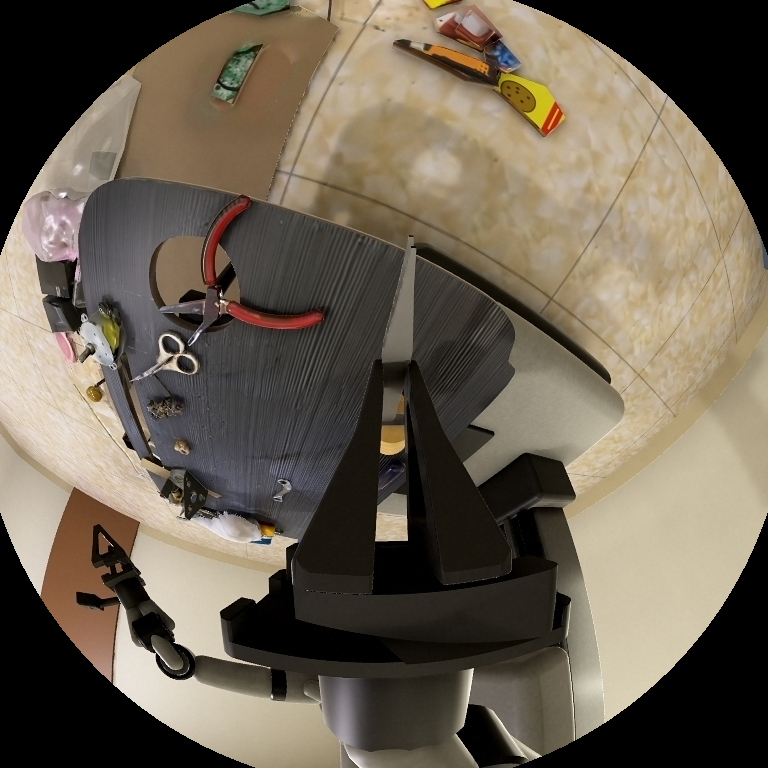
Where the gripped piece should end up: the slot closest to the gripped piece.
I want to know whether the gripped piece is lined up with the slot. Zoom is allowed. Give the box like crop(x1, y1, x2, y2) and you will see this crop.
crop(340, 380, 440, 480)
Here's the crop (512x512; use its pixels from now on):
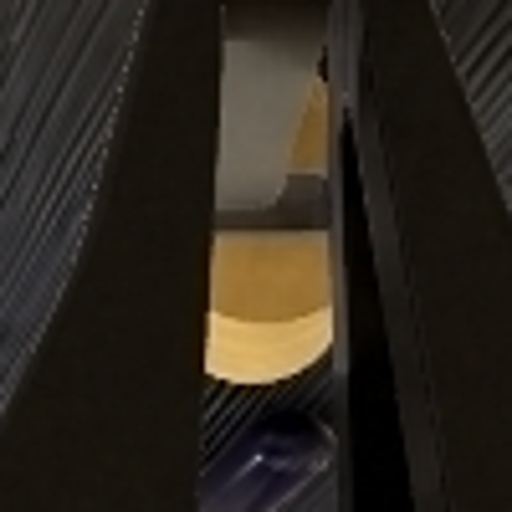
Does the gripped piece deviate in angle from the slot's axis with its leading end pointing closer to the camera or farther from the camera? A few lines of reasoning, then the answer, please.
Leading end at (241, 196)
30 mm back along its center line: (256, 86)
If it were straight, that would be at (251, 109)
The difference has a component of 23.3 px farther from the camera
At about 10.1 px/mm, that's 23.3 / 10.1 = 2.3 mm
Its tail end leans asin(2.3 / 30) = 4° that way, so its leading end points closer to the camera
=> Closer
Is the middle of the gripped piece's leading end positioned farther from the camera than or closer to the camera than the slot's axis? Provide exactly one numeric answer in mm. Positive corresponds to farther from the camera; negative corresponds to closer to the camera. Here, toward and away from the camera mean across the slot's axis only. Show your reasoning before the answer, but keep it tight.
Leading end at (241, 196), slot at (265, 203)
Gap along the axis ≈ 0.5 mm
Pushed straight in, it lands at (241, 198)
Its miss has a component of 1.5 px farther from the camera
Scale that way ≈ 8.5 px/mm
Offset = 1.5 / 8.5 = 0.2 mm
=> 0.2
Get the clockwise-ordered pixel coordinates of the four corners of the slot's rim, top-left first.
(202, 174), (326, 173), (328, 231), (202, 233)
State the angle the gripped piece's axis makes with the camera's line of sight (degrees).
20
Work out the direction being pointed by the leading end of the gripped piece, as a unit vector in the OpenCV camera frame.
[-0.04, 0.46, 0.89]
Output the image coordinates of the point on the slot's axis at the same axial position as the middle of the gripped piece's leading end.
(265, 201)
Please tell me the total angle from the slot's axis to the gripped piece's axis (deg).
4
